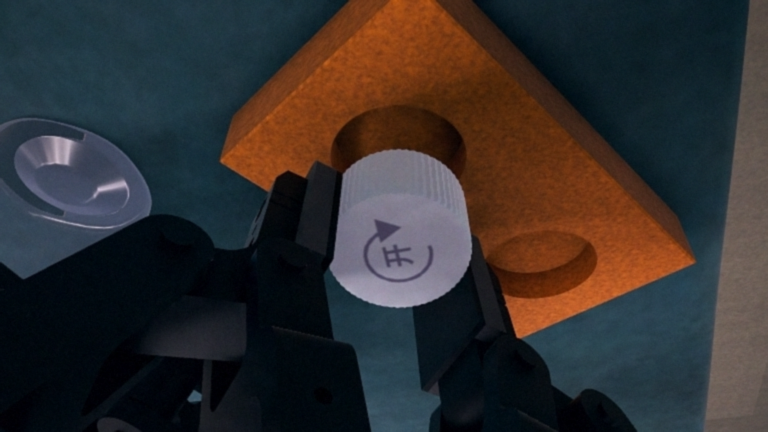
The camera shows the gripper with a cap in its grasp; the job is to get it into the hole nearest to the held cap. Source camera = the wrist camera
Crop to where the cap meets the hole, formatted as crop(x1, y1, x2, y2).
crop(190, 0, 560, 370)
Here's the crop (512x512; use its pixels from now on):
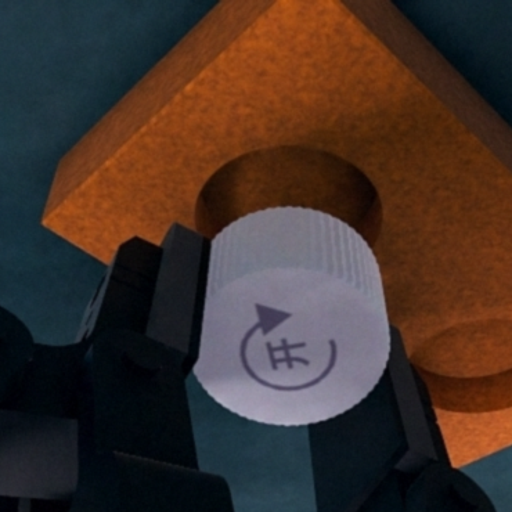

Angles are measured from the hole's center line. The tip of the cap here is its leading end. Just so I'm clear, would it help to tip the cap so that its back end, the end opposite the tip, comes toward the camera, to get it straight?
No

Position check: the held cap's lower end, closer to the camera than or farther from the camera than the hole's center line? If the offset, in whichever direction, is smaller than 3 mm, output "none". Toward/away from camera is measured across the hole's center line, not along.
Closer

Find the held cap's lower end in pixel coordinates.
(288, 287)

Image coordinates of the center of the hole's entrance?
(288, 221)

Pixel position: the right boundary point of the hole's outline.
(382, 222)

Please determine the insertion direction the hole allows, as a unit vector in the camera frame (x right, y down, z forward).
[0.02, -0.74, 0.67]

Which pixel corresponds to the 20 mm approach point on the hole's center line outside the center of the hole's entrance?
(287, 298)

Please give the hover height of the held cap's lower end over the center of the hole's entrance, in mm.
21.2 mm

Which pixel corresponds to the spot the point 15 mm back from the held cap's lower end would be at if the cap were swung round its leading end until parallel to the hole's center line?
(287, 356)

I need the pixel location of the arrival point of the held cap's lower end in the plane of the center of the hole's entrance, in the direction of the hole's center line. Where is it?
(288, 206)
